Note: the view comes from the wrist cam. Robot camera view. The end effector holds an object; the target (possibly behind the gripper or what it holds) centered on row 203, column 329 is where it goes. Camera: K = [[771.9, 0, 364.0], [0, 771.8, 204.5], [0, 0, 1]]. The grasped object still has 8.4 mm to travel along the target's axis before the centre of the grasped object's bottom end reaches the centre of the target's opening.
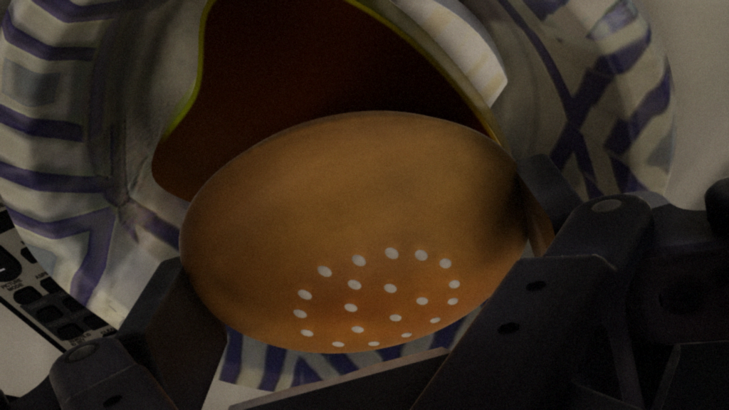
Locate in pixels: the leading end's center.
(356,222)

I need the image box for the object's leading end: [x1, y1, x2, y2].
[192, 105, 510, 308]

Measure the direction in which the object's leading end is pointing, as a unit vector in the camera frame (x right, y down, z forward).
[-0.16, -0.76, 0.63]

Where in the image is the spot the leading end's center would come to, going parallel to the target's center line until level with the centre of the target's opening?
(356,196)

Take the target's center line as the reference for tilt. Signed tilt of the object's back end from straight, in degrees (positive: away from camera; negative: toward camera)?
+9°

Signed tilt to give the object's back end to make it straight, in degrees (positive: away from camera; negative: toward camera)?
-9°

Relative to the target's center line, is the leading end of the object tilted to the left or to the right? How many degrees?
9° left

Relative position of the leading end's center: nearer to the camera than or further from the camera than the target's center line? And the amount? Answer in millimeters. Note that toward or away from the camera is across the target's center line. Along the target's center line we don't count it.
2.3 mm nearer
